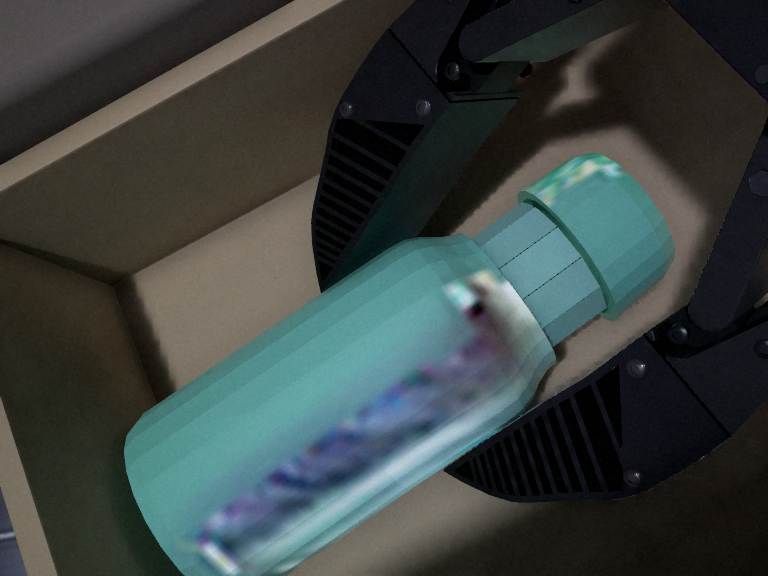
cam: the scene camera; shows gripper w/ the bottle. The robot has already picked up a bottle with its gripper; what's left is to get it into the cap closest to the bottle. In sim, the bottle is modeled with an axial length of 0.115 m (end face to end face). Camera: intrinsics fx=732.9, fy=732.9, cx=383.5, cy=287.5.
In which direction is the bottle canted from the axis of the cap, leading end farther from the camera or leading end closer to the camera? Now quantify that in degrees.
0°

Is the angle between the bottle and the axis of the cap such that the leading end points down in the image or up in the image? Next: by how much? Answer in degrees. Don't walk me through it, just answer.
Up, 1°

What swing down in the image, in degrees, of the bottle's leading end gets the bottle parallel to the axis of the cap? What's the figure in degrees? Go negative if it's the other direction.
1

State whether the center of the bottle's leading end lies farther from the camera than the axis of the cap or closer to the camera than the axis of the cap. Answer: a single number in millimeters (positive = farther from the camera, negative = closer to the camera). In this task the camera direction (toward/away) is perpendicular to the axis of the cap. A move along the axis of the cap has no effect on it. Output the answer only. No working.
-1.5
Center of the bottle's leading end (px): (561, 257)
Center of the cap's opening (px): (565, 256)
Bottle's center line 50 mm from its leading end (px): (401, 373)
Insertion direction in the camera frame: [0.82, -0.58, 0.00]
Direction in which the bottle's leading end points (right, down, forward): [0.81, -0.59, 0.00]
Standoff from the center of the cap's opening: 1.3 mm
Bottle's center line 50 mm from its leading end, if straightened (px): (399, 371)
